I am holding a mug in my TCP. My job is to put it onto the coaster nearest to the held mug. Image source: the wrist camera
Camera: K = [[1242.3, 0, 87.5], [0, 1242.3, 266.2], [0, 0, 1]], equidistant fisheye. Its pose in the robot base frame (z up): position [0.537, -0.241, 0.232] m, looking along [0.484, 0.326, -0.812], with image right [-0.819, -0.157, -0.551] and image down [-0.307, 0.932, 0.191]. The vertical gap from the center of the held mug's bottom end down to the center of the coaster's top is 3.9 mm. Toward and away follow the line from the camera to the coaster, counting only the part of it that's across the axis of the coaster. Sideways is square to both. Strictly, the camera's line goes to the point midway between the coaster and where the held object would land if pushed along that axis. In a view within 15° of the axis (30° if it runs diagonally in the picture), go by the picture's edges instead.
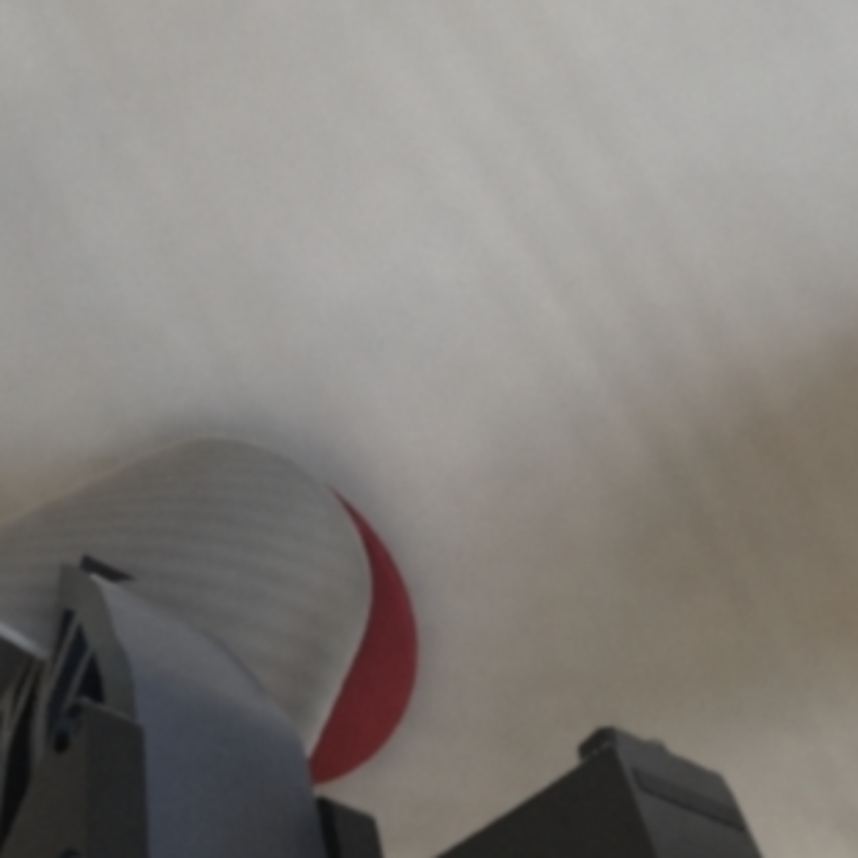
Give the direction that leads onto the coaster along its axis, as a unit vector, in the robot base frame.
[0.00, 0.00, -1.00]

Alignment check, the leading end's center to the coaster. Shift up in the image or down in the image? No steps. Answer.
down

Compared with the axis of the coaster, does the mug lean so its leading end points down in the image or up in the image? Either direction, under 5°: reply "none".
none

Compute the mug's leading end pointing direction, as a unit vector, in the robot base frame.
[0.05, -0.02, -1.00]

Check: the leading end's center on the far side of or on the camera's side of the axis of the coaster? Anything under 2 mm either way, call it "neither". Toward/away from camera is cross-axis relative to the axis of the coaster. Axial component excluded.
camera's side

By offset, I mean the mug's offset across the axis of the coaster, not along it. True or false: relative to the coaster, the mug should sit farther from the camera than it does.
True

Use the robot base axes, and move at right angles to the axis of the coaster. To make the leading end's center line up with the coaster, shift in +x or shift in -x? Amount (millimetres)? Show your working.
Move down in the image ≈ 10.2 mm, along [-0.88, 0.47, 0.00]
Move away from the camera ≈ 16.4 mm, along [0.47, 0.88, 0.00]
x: 10.2 × -0.88 + 16.4 × 0.47 = -1.3 mm
So: -x, 1.3 mm
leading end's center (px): [238, 565]
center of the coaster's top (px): [233, 629]
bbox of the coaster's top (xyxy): [74, 449, 415, 790]
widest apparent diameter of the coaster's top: 378 px
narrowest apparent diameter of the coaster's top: 301 px
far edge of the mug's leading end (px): [159, 636]
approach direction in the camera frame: [0.55, -0.19, 0.81]
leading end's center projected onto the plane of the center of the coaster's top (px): [246, 558]
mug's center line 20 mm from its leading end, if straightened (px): [194, 602]
